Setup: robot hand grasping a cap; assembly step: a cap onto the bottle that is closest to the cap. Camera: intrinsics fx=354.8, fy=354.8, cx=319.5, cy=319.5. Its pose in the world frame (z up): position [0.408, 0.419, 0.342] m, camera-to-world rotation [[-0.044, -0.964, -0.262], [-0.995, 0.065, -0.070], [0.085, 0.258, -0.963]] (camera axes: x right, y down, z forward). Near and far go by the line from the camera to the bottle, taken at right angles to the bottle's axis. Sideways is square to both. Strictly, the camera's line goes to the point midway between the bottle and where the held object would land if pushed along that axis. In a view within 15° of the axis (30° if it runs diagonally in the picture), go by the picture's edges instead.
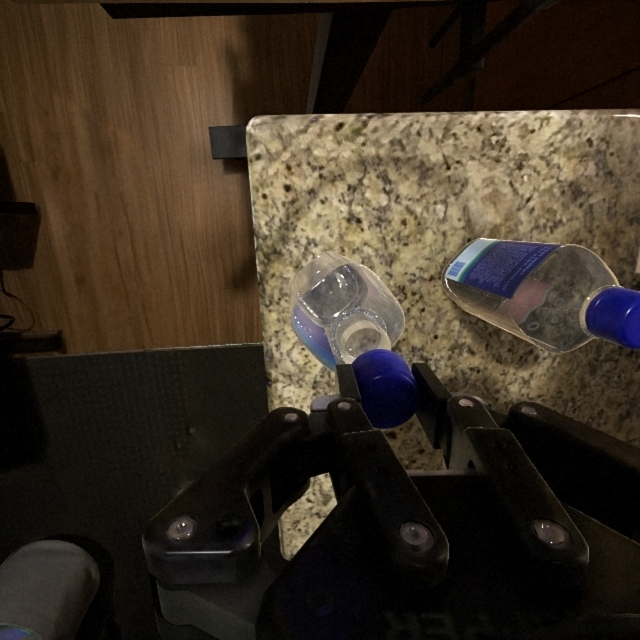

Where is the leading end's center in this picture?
[377, 377]
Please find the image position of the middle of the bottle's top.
[366, 349]
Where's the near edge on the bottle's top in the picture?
[353, 328]
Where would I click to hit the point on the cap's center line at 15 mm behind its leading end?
[384, 394]
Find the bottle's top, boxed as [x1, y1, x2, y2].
[341, 324, 391, 372]
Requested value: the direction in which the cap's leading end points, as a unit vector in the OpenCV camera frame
[-0.03, -0.34, 0.94]
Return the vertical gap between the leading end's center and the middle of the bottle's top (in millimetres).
9.0
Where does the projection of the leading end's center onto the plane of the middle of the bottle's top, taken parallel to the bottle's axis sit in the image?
[373, 370]
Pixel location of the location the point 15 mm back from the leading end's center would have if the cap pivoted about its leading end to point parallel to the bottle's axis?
[386, 391]
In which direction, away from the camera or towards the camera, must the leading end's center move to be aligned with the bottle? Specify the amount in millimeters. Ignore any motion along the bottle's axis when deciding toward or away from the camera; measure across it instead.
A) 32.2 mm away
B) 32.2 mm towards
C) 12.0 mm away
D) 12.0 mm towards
D
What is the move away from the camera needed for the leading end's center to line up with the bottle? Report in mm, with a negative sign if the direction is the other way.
-12.0
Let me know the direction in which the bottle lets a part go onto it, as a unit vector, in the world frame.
[0.00, 0.00, -1.00]
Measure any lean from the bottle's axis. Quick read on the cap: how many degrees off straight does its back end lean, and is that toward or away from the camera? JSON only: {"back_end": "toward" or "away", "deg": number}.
{"back_end": "away", "deg": 3}
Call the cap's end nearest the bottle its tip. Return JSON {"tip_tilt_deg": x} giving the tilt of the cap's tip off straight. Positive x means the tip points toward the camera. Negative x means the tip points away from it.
{"tip_tilt_deg": 3}
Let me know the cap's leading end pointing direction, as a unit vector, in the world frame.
[0.09, -0.06, -0.99]
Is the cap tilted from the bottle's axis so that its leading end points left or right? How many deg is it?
6° right
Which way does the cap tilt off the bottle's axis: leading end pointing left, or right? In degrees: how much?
6° right
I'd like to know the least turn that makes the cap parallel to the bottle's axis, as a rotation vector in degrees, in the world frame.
[4, 5, 0]
